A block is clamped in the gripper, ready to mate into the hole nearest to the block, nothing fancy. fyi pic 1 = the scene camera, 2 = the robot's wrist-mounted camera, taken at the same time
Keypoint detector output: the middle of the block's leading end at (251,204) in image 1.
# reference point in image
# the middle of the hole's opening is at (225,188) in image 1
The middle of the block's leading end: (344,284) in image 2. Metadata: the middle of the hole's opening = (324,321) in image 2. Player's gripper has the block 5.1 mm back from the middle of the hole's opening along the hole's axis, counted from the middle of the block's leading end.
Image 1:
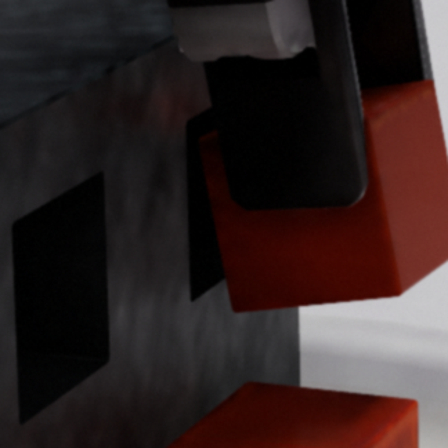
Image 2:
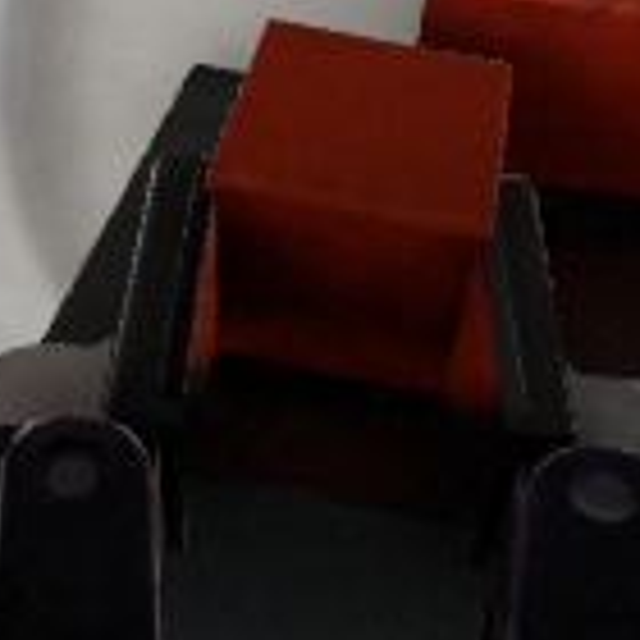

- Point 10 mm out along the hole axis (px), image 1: (284,193)
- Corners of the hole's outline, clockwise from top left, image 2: (231,232), (454,269), (436,422), (175,375)
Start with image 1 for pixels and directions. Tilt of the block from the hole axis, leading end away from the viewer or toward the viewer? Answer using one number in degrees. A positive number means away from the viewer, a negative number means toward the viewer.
5
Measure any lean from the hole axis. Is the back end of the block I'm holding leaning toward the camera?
Yes.
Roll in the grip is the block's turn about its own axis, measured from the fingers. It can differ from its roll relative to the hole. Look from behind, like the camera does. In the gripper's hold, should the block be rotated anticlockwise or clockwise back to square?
It should be rotated anticlockwise by 9 degrees.
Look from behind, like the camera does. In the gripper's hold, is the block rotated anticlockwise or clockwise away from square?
It's rotated clockwise by 9 degrees.
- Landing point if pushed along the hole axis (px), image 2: (340,315)
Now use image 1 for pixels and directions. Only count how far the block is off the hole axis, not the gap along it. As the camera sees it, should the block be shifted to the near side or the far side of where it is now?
the far side
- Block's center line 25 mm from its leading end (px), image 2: (366,140)
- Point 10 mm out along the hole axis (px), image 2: (332,259)
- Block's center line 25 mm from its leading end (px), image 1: (397,187)
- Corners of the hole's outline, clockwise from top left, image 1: (185,121), (258,79), (262,251), (190,303)
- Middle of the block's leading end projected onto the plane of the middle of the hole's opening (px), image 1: (221,201)
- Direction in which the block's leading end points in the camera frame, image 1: [-0.91, 0.12, 0.40]
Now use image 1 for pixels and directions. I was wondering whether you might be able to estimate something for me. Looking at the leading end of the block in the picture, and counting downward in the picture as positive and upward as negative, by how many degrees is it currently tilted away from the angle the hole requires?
+10°
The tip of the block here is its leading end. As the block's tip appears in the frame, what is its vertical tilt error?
Tip tilted down
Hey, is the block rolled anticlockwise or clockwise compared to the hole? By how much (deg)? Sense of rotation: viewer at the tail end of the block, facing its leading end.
Clockwise, 1°
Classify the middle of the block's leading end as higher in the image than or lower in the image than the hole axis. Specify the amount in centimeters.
Lower, 0.2 cm
